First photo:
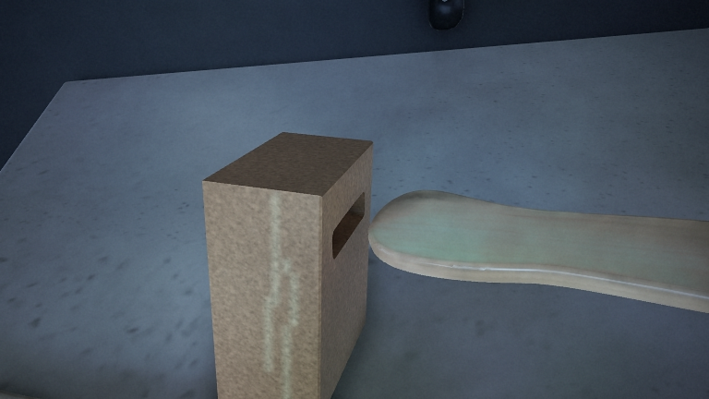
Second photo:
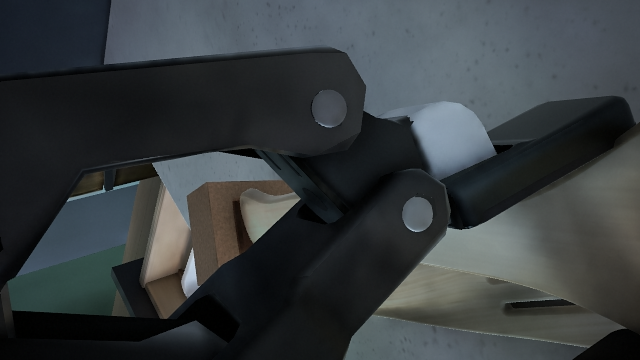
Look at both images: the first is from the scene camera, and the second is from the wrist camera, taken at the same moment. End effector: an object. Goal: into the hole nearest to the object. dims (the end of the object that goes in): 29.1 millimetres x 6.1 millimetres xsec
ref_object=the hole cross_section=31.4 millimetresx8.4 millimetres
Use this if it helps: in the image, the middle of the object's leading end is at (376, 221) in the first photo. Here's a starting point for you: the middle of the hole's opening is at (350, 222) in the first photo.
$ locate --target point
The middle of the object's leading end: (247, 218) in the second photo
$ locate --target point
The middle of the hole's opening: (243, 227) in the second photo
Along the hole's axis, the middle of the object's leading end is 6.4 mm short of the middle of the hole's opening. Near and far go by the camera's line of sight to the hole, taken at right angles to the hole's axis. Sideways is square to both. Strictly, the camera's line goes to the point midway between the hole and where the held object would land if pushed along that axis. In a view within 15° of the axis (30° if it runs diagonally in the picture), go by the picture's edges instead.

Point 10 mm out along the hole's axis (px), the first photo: (387, 227)
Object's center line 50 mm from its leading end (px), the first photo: (579, 242)
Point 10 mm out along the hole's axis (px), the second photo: (252, 222)
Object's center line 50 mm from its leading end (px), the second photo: (286, 222)
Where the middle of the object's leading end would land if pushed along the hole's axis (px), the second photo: (242, 221)
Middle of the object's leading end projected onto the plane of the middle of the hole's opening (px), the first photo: (353, 218)
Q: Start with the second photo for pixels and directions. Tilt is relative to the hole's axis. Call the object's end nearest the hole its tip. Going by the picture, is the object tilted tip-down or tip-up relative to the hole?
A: tip-up
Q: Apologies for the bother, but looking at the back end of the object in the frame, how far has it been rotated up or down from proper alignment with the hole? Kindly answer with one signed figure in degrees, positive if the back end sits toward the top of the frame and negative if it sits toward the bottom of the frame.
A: -10°
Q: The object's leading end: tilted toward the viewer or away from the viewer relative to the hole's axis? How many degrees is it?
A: Away, 12°
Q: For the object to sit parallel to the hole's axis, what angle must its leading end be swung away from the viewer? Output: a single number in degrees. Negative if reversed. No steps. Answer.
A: -12
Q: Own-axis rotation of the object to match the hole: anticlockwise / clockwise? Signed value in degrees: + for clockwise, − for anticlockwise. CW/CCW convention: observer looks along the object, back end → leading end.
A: 15
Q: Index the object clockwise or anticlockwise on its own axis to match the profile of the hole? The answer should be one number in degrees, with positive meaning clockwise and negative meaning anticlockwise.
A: 15
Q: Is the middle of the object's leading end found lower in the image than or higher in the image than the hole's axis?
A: Higher
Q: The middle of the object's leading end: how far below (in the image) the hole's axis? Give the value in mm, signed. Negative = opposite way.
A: -3
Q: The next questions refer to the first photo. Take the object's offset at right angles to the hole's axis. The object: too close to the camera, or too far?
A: Too far
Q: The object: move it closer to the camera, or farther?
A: Closer
